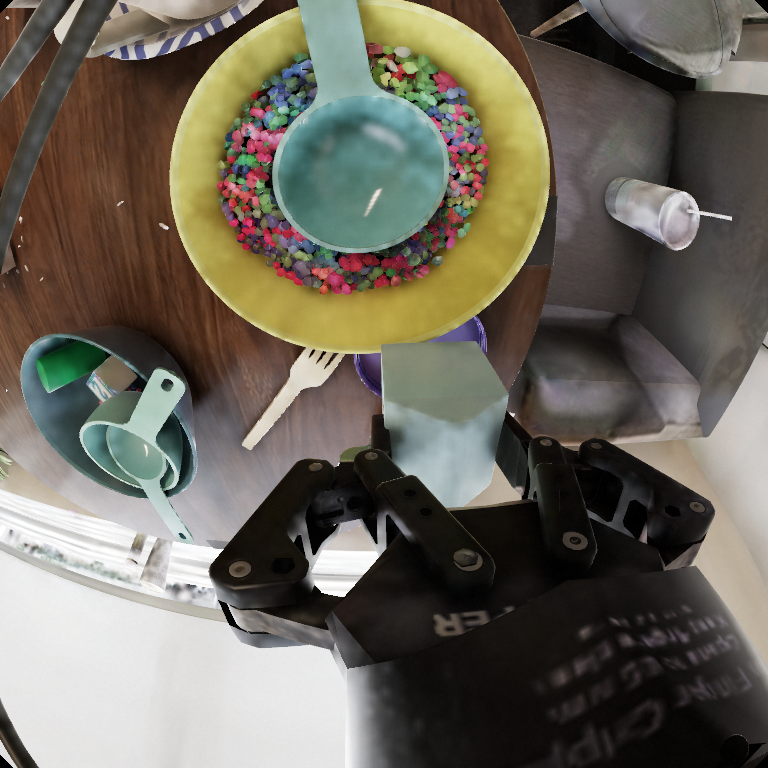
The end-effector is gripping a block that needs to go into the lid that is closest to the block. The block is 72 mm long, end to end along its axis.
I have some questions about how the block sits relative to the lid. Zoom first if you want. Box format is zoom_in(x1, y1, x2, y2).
zoom_in(200, 120, 620, 540)
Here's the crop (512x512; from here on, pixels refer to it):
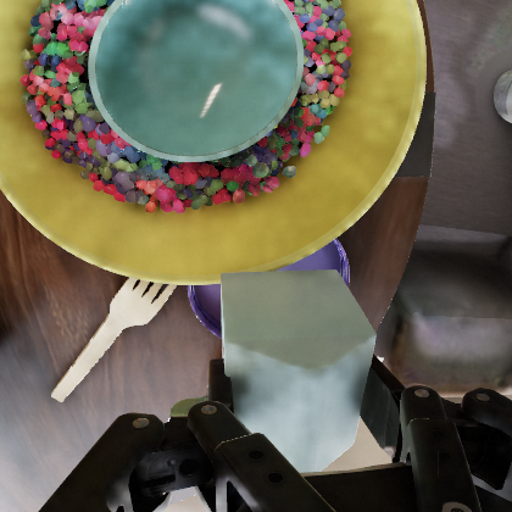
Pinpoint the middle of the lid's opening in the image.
x=269, y=286
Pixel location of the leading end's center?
x=277, y=322
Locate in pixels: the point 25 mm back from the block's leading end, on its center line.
x=286, y=352
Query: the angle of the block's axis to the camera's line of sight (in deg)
31 degrees
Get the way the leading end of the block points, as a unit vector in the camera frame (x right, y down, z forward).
[-0.04, -0.49, 0.87]
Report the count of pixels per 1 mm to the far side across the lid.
1.5
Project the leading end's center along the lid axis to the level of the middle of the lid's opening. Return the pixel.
x=264, y=262
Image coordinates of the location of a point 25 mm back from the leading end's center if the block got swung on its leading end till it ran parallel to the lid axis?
x=284, y=359
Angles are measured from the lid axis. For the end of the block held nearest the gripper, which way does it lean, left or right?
right
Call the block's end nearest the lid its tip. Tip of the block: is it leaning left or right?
Left.
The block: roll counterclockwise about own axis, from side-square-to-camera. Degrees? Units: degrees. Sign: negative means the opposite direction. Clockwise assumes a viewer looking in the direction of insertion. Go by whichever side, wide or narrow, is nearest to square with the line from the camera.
-16
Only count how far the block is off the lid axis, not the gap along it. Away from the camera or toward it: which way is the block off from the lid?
toward
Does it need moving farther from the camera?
Yes.
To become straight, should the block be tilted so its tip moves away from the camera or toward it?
It should be tilted so its tip moves toward the camera.
